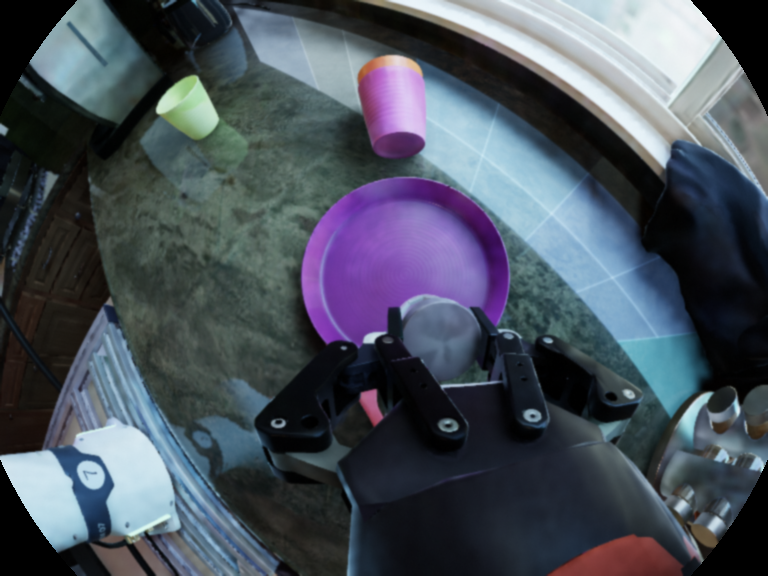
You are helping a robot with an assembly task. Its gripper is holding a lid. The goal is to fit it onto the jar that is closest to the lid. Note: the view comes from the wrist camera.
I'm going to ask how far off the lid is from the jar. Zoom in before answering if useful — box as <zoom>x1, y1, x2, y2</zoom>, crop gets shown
<zoom>390, 280, 520, 410</zoom>
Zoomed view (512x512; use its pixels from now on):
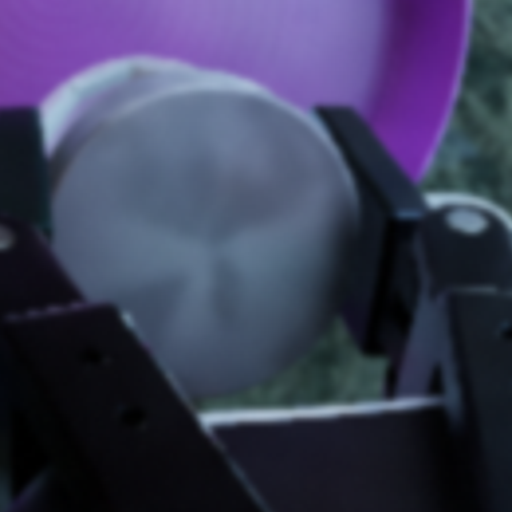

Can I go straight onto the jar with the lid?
Not yet. Swing the lid's back end 5° to the left and 17° toward the top of the picture, pivoting on its bottom. Move the lid 4.6 mm to the left and 6.1 mm toward the top of the picture. Then slide it straight on.
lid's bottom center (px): (185, 220)
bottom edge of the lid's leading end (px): (179, 361)
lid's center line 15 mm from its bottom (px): (205, 248)
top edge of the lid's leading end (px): (189, 69)
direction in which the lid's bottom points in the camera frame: [0.00, -0.09, 1.00]
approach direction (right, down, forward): [0.09, 0.21, 0.97]
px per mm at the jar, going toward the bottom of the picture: 6.7

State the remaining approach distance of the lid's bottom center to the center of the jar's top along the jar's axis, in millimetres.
Unclear when looking along the axis: about 0 to 12 mm. A side view would settle it.
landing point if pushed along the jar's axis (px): (180, 222)
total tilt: 18°
